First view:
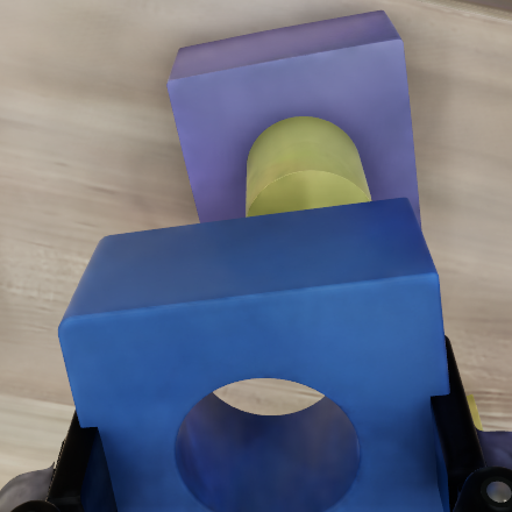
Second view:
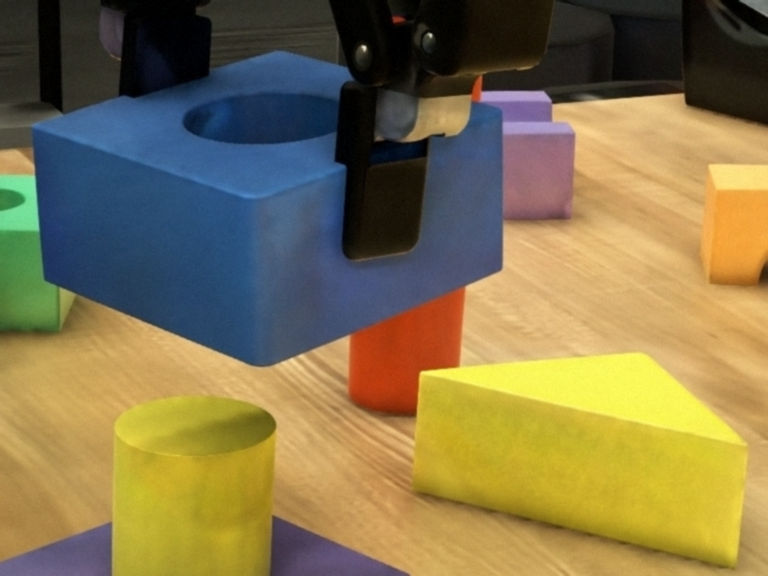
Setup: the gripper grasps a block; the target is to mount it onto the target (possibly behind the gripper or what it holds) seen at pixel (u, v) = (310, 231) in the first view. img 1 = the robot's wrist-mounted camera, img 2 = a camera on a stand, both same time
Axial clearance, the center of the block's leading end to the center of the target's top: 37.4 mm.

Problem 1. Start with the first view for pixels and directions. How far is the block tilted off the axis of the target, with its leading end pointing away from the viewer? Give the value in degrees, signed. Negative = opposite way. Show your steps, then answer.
If it were straight, the block would be seen about 38° from end-on
It's seen about 34° from end-on
Its back end leans 38 - 34 = 4° toward the viewer, so its leading end points away from the viewer
Answer: 4
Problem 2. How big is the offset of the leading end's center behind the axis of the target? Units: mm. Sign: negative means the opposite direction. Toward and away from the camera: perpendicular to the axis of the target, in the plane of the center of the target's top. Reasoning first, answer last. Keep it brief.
The first view: leading end at [271, 352], target at [310, 231]
The second view: leading end at [275, 275], target at [197, 424]
Let g be the gap along the axis, d the offset away from the first view's camera, and s the offset to the right in the first view
s ≈ -12.7 mm
In the first view it looks 29.3 mm out along the axis: 0.49 g + 0.87 d + 0.05 s = 29.3
In the second view it looks 33.8 mm out along the axis: 0.93 g + 0.21 d + 0.3 s = 33.8
Solving: g = 37.4 mm, d = 13.3 mm
Answer: 13.3
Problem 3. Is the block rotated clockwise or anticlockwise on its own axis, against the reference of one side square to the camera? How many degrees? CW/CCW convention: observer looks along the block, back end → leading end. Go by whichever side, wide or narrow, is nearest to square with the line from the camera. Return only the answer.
anticlockwise, 10°
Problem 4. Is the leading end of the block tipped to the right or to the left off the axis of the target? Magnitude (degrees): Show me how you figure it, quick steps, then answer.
Leading end at [271, 352]
30 mm back along its center line: [268, 431]
If it were straight, that would be at [272, 440]
The difference has a component of 3.2 px to the left
At about 4.61 px/mm, that's 3.2 / 4.61 = 0.7 mm
Its back end leans asin(0.7 / 30) = 1° that way, so its leading end points to the right
Answer: right, 1°
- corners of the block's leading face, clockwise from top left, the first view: [91, 236], [409, 195], [434, 458], [155, 485]
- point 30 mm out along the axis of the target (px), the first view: [317, 289]
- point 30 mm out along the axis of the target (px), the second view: [196, 302]
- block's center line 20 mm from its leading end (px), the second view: [271, 192]
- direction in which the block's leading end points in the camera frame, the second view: [0.03, 0.93, 0.38]
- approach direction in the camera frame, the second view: [-0.02, 0.95, 0.31]
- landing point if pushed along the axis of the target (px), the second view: [274, 427]
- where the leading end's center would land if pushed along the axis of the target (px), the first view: [269, 272]
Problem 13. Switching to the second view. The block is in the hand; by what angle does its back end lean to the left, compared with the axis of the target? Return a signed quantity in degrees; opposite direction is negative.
3
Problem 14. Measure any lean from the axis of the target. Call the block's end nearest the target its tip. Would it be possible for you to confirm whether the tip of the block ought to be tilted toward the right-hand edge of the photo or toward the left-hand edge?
It ought to be tilted toward the left-hand edge.
